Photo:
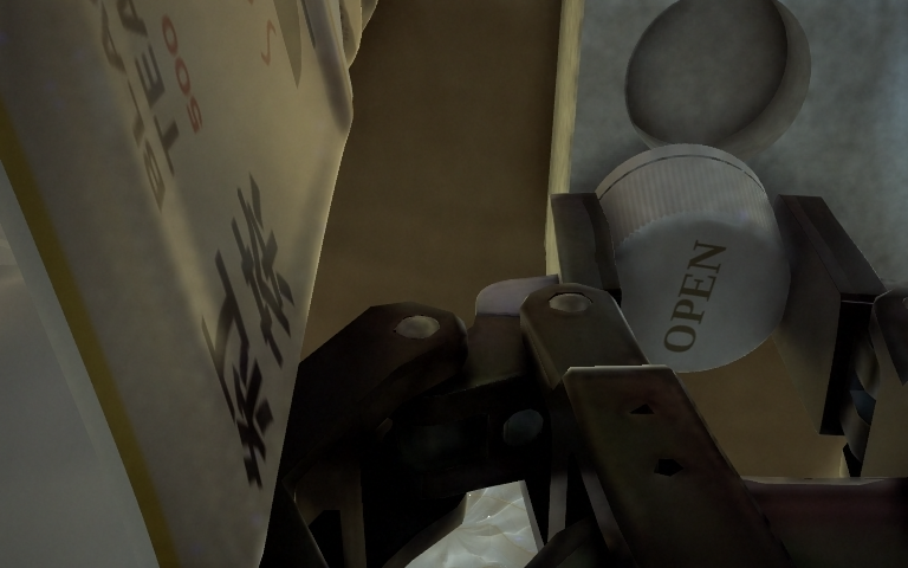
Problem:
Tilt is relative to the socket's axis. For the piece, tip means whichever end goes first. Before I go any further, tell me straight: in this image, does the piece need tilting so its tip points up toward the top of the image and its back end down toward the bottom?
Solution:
No
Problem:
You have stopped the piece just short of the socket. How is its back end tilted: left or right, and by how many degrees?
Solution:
Left, 4°
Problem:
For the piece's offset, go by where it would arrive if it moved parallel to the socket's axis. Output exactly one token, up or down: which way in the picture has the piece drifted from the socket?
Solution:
down
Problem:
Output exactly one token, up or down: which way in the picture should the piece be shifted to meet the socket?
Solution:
up
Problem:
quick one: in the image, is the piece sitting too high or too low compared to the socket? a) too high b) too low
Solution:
b
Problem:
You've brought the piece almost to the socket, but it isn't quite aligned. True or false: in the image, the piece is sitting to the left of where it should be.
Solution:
True
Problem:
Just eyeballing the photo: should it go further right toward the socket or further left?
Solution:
It should go further right.
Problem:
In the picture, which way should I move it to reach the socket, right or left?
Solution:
right
